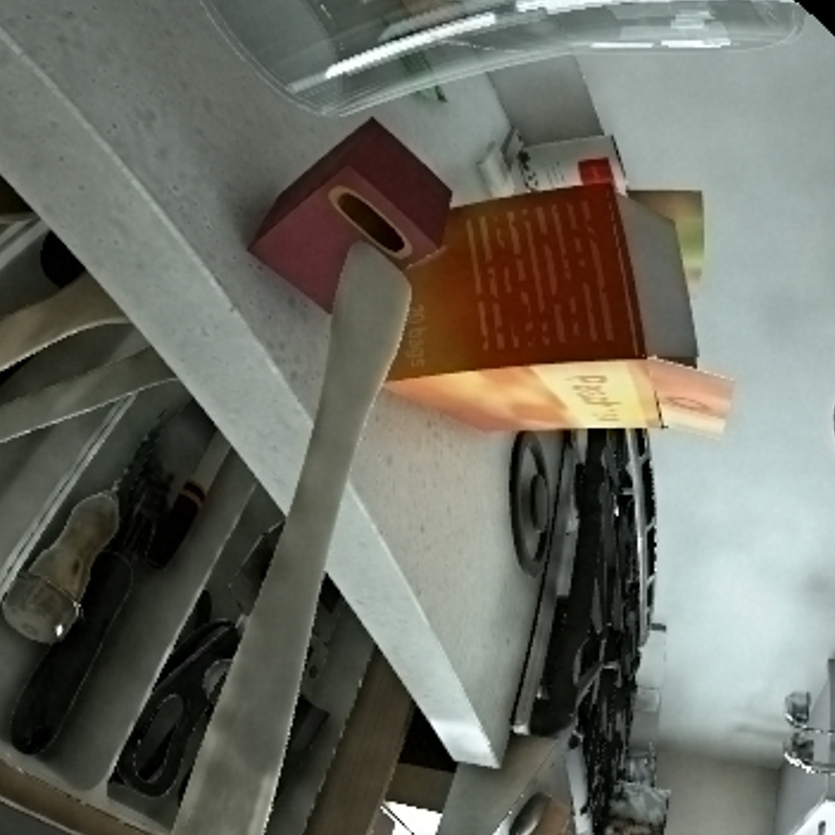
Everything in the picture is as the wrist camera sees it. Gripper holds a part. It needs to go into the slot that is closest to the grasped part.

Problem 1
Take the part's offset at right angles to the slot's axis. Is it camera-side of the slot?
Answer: No.

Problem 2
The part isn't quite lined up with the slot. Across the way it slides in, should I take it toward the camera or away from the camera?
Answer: toward

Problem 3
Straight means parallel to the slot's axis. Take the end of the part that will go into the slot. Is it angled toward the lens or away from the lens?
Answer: Away from the lens

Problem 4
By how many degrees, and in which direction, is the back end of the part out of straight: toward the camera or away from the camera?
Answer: 3°, toward the camera

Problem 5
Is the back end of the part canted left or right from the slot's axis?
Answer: right
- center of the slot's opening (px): [371, 222]
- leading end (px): [383, 264]
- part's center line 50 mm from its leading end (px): [353, 377]
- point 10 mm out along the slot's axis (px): [364, 240]
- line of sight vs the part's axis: 33 deg
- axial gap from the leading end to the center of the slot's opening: 9 mm
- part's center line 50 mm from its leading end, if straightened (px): [344, 383]
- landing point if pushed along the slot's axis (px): [388, 247]
